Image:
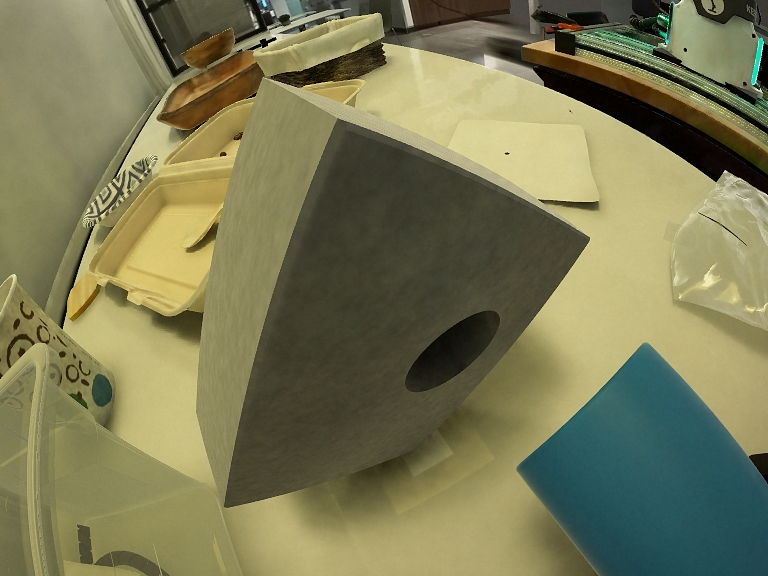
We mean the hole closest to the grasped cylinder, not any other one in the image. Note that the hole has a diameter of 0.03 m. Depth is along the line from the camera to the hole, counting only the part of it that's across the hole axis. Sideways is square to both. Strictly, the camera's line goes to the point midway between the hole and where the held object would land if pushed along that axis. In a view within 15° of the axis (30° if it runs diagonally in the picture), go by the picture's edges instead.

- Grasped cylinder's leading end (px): [583, 408]
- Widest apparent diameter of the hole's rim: 118 px
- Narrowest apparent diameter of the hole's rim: 41 px
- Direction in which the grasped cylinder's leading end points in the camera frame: [-0.48, -0.61, 0.63]
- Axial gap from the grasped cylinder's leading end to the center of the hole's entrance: 31 mm
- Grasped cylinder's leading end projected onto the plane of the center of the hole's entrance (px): [467, 284]

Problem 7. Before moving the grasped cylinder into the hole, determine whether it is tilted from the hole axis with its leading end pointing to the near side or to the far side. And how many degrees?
Far side, 2 degrees

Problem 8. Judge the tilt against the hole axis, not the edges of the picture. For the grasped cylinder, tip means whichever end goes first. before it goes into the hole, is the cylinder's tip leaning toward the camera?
no

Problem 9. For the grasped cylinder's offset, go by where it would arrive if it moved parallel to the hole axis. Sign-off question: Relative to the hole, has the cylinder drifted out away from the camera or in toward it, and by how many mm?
In toward the camera, 24 mm

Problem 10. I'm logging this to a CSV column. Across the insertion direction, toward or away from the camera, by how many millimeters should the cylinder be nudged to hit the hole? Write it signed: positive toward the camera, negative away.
-24
